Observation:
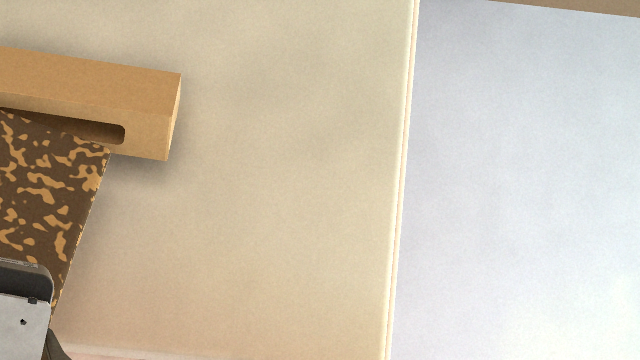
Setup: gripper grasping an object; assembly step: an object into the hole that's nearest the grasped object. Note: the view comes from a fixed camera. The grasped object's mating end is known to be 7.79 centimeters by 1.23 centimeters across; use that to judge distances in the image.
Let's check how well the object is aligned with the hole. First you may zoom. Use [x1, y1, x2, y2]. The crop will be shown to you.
[0, 50, 210, 260]
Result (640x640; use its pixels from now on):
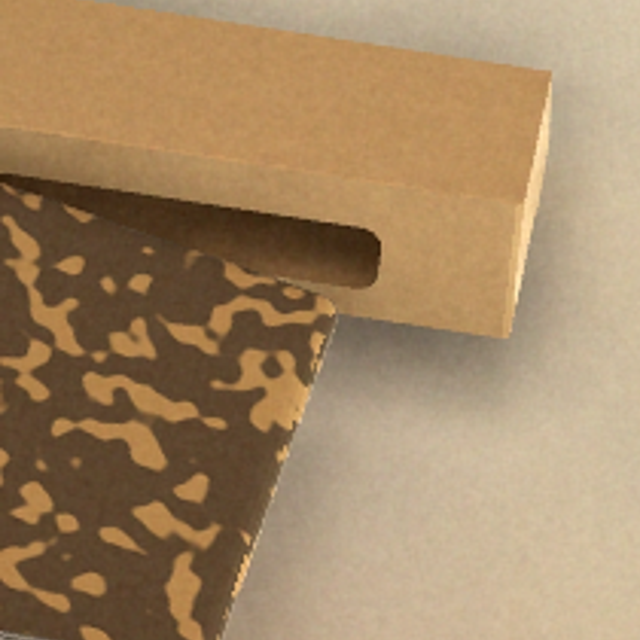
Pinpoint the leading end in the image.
(125, 238)
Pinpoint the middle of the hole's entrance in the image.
(152, 226)
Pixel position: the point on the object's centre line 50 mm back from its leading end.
(35, 464)
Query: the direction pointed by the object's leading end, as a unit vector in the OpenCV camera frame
[0.23, -0.77, 0.60]
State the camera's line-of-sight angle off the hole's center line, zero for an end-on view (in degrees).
40°
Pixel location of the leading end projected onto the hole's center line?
(147, 244)
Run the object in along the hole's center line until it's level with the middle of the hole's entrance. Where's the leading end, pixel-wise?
(130, 220)
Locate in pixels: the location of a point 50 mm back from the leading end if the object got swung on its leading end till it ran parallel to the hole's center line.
(74, 424)
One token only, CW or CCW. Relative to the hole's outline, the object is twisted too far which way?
CW
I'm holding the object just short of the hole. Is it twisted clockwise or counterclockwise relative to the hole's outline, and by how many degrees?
Clockwise, 9 degrees.
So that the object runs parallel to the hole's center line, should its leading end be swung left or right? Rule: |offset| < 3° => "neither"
left
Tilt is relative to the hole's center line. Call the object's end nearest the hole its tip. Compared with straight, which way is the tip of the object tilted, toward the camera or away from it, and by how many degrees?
Toward the camera, 14°
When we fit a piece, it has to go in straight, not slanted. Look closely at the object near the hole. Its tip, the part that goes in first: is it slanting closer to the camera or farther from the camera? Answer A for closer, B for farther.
A
